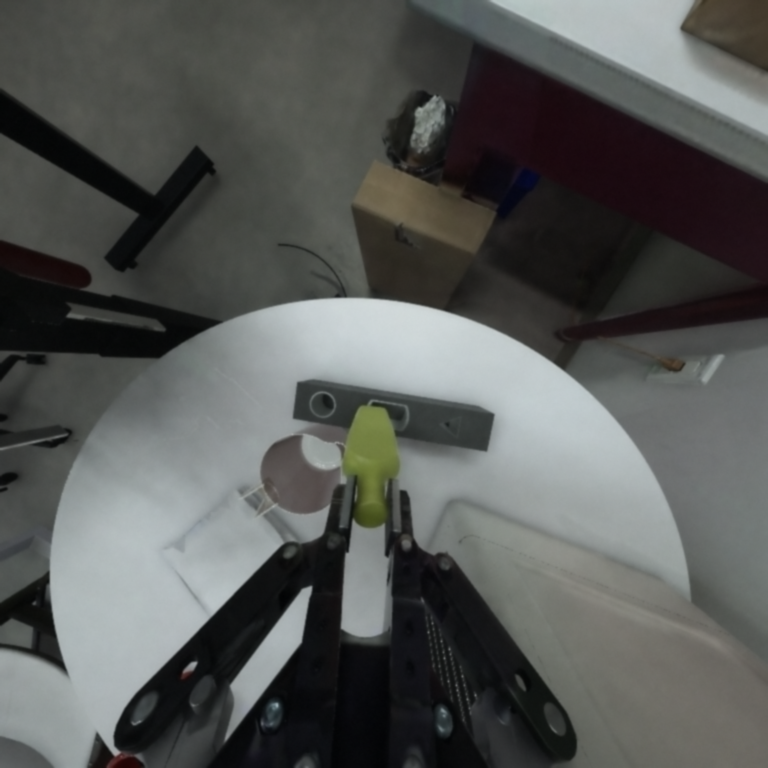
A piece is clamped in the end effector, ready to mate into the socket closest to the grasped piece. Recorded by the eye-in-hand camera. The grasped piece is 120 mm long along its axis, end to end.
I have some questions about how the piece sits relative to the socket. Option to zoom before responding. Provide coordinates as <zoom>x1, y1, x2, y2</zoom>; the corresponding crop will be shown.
<zoom>300, 360, 510, 570</zoom>
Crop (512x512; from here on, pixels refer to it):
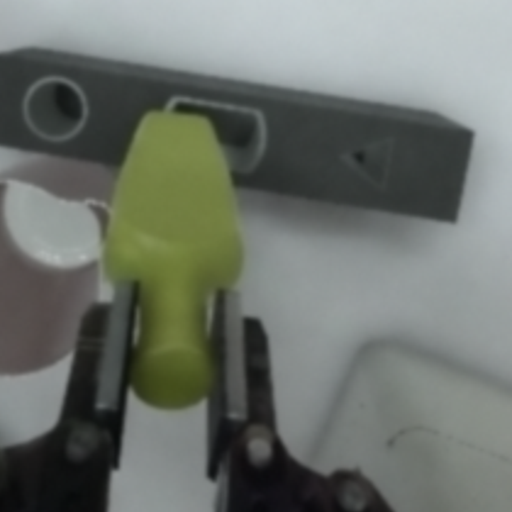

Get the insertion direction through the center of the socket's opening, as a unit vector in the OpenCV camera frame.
[0.05, -0.08, 1.00]

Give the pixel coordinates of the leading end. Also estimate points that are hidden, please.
(175, 136)

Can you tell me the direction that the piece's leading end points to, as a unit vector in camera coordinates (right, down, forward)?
[-0.04, -0.36, 0.93]

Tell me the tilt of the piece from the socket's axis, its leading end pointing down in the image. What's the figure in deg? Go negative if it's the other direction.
-16

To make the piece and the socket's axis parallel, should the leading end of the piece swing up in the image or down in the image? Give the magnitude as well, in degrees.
16 degrees down

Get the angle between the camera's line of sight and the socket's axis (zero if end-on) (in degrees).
13

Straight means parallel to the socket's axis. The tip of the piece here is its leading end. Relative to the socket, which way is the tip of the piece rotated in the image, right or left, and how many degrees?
Left, 5 degrees

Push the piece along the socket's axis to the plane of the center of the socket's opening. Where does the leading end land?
(176, 133)

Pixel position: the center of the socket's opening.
(212, 135)

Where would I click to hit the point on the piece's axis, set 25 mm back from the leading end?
(175, 167)
